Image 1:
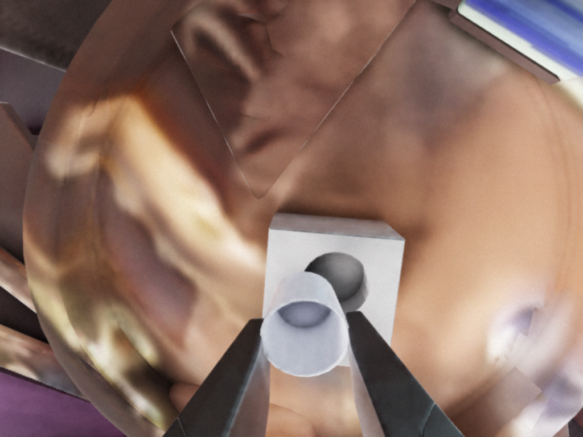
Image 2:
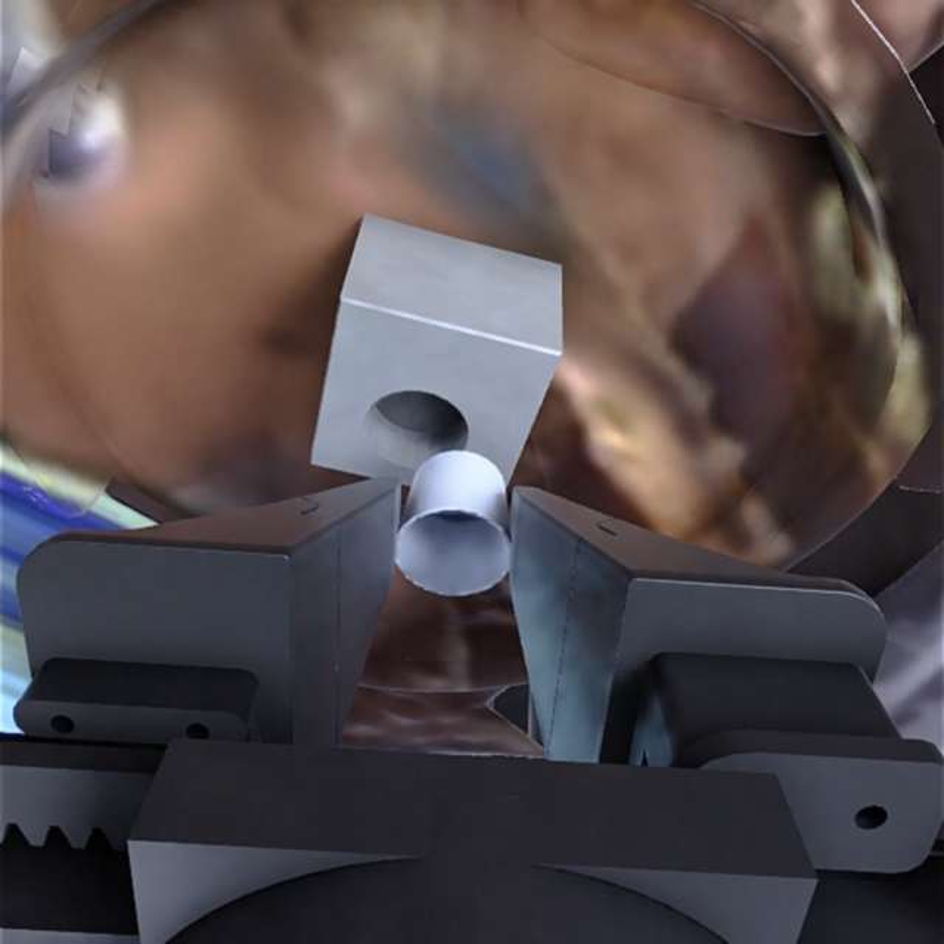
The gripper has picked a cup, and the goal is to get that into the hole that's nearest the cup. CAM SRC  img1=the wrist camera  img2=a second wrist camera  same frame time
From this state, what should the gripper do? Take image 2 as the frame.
Tilt the cup's rear end 7° farther from the camera, pivoting on its leading end. Shift the cup 10.1 mm left and 0.7 mm closer to the camera. Then slide it straight in.
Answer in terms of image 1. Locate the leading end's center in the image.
(304, 299)
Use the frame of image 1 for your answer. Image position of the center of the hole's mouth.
(335, 285)
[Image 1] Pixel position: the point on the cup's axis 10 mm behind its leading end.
(304, 318)
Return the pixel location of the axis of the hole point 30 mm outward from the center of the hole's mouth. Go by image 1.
(346, 326)
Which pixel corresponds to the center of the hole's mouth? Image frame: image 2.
(416, 431)
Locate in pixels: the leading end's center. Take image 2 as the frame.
(459, 486)
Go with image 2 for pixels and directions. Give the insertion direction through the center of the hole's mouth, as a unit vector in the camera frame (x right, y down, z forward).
[0.06, -0.70, 0.71]
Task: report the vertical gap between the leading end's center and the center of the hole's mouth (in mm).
13.3
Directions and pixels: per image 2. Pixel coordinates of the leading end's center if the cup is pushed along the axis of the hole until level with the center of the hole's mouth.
(463, 440)
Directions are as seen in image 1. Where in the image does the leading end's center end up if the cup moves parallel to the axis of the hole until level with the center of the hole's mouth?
(303, 284)
